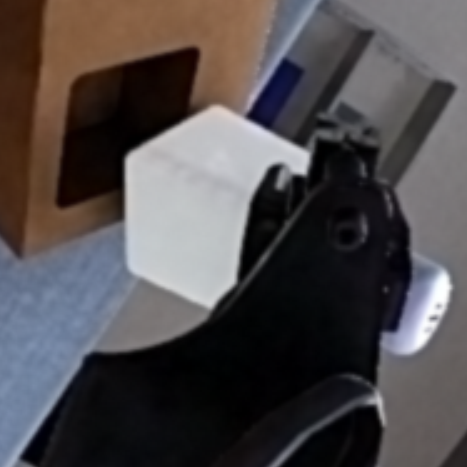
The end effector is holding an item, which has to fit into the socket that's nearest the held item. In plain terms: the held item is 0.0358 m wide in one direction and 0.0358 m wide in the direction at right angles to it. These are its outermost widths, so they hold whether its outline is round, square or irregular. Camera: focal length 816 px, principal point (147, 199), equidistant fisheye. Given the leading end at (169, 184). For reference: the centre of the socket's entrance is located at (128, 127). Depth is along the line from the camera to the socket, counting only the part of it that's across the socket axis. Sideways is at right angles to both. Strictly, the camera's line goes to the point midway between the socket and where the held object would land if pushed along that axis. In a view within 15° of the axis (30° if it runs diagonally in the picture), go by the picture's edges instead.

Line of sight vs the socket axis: 53°
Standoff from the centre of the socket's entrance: 6.2 mm
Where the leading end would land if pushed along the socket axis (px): (154, 171)

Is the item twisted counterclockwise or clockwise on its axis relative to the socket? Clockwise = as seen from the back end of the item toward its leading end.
Counterclockwise

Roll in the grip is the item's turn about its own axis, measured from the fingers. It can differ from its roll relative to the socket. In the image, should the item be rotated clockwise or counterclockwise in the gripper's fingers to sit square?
clockwise

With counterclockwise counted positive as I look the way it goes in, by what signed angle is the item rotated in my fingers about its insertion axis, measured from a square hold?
7°

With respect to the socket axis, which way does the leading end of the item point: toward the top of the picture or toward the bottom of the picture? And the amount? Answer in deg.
13° down

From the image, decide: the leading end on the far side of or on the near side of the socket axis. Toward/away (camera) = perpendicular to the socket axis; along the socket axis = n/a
Far side

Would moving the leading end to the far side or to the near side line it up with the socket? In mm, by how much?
20.4 mm to the near side

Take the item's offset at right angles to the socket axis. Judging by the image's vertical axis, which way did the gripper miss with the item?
Down
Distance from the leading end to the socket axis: 20.8 mm
